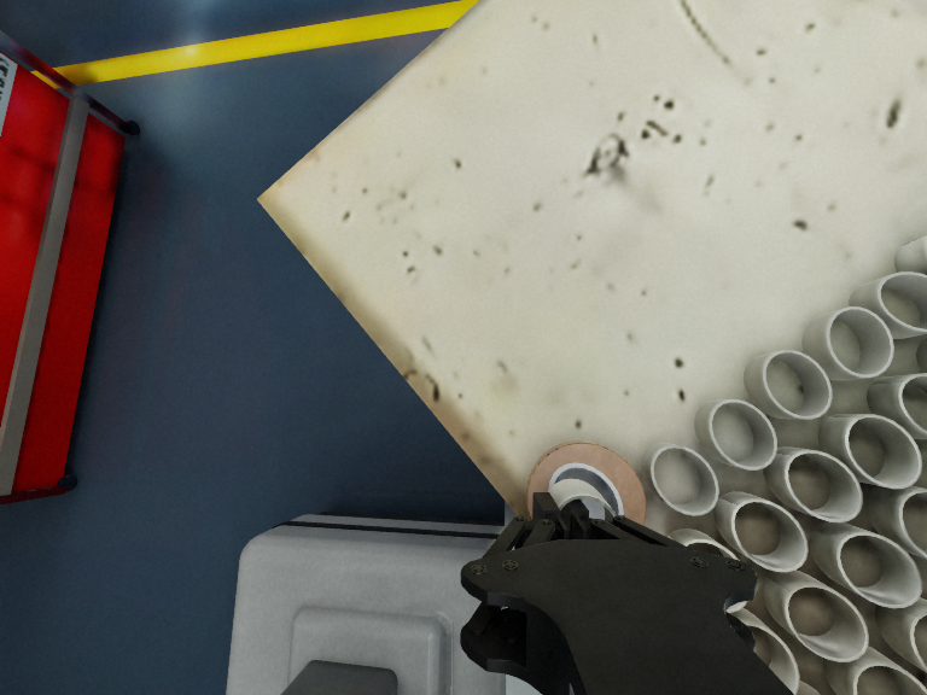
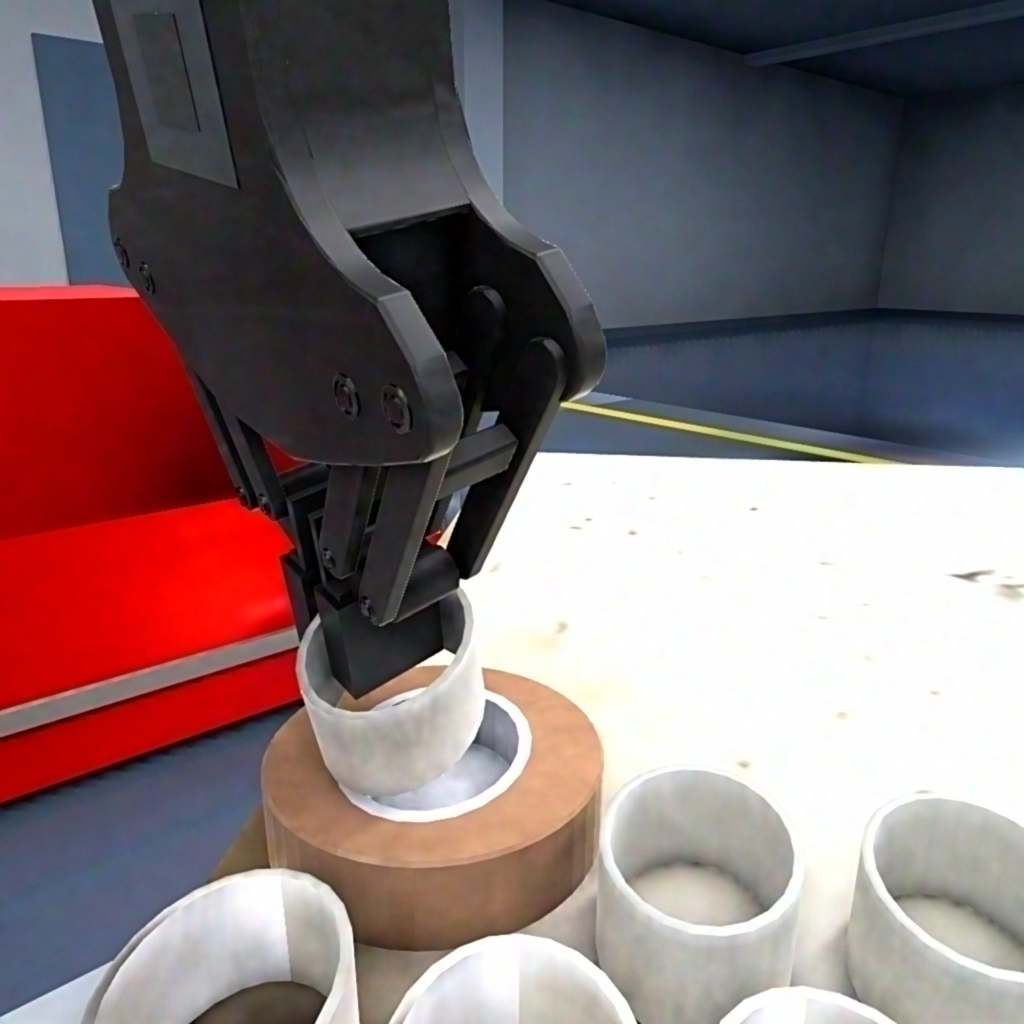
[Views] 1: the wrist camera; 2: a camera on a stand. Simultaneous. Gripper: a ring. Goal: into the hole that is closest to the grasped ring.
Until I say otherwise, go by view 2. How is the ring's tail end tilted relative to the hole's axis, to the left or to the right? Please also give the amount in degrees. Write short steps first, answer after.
Leading end at [404, 712]
10 mm back along its center line: [394, 670]
If it were straight, that would be at [402, 659]
The difference has a component of 7.5 px to the left
At about 6.07 px/mm, that's 7.5 / 6.07 = 1.2 mm
Its tail end leans asin(1.2 / 10) = 7° that way, so its leading end points to the right
So: 7° left
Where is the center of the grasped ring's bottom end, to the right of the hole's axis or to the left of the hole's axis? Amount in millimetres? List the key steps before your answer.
Leading end at [404, 712], hole at [435, 744]
Gap along the axis ≈ 5.1 mm
Pushed straight in, it lands at [405, 737]
Its miss has a component of 29.7 px to the left
Scale that way ≈ 5.84 px/mm
Offset = 29.7 / 5.84 = 5.1 mm
So: 5.1 mm left
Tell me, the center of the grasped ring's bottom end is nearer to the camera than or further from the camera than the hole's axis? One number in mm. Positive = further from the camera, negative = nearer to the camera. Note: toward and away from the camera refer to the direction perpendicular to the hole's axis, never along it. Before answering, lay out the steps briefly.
View 2: leading end at [404, 712], hole at [435, 744]
View 1: leading end at [576, 510], hole at [585, 502]
Let g be the gap along the axis, d the offset away from view 2's camera, and s the offset to the right in view 2
s ≈ -5.1 mm
In view 2 it looks 5.6 mm out along the axis: 0.84 g + 0.55 d + 0.01 s = 5.6
In view 1 it looks 0.8 mm out along the axis: 0.23 g - 0.9 d - 0.37 s = 0.8
Solving: g = 5.1 mm, d = 2.5 mm
So: 2.5
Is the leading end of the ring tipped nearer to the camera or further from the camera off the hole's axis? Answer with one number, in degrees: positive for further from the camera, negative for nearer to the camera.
16
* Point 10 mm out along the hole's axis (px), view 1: [588, 506]
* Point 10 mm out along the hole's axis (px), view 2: [434, 692]
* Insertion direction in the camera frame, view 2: [0.00, 0.95, 0.30]
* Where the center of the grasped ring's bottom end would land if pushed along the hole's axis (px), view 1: [575, 507]
